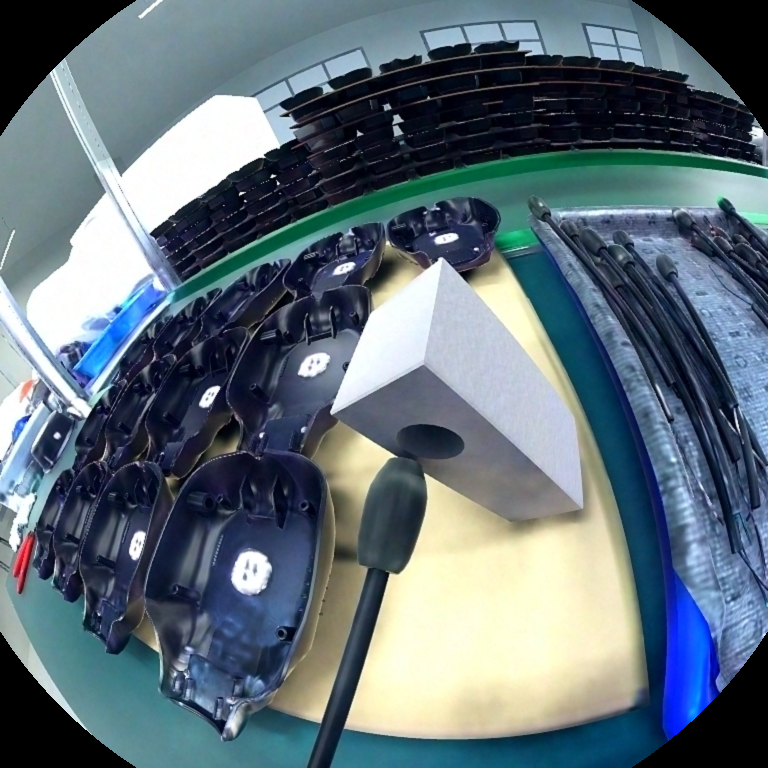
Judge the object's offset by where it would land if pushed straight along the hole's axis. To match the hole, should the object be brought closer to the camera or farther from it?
Closer
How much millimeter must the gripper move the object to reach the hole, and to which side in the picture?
5 mm to the right
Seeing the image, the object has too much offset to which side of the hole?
The left
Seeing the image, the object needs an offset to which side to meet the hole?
The right
